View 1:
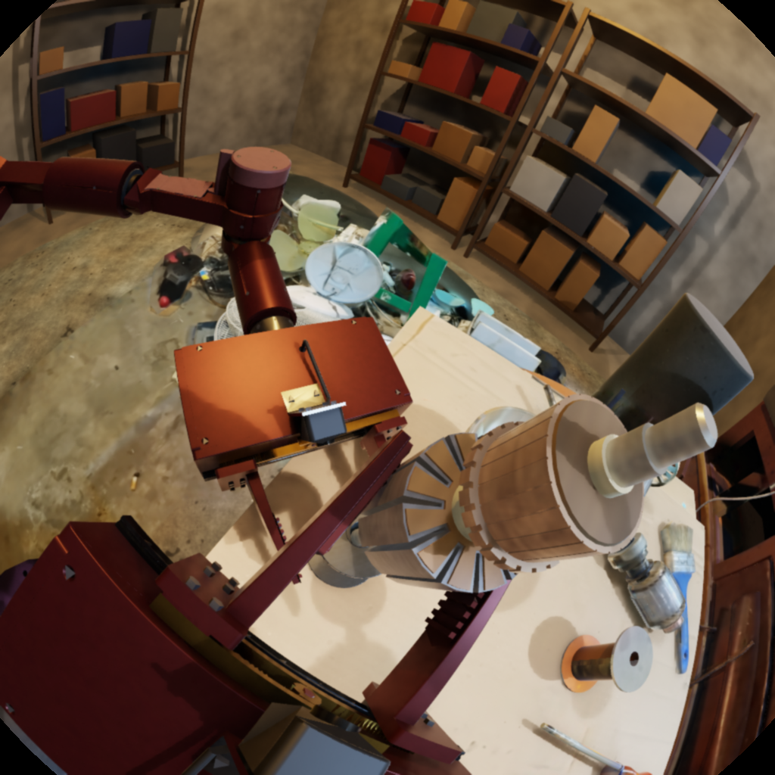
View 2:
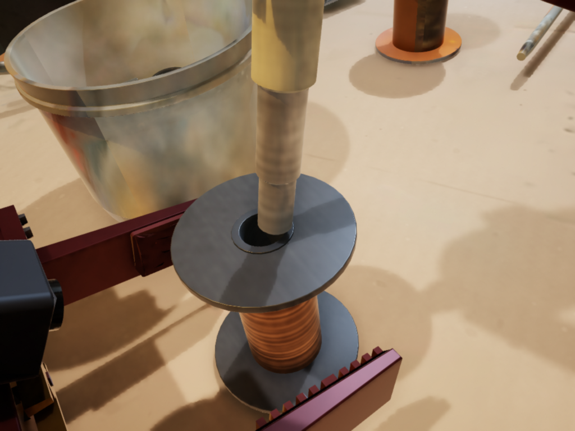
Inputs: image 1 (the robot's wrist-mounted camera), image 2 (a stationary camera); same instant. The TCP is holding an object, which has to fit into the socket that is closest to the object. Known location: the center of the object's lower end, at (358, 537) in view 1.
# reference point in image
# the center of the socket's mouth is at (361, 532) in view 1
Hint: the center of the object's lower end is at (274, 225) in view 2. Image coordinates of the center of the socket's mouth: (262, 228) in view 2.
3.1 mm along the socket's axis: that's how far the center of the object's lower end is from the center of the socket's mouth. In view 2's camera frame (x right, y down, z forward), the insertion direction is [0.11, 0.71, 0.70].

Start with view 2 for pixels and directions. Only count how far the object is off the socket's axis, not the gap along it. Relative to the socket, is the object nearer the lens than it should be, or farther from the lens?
Nearer
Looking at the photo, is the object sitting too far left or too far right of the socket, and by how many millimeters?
Too far right, 3.7 mm
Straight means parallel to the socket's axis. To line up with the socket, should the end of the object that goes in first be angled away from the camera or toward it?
away
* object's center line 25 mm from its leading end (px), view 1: (371, 534)
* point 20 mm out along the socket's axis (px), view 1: (370, 523)
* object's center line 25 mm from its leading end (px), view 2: (279, 151)
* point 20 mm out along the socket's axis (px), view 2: (251, 177)
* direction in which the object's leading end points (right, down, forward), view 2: [-0.06, 0.77, 0.63]
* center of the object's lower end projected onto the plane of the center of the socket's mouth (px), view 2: (276, 233)
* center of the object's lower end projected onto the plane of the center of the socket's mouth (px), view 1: (357, 538)
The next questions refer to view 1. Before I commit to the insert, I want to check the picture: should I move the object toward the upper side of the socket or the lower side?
Move it toward the upper side in the picture.
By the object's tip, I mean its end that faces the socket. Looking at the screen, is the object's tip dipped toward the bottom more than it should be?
No
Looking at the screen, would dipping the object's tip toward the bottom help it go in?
Yes
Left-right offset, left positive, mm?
2.6 mm
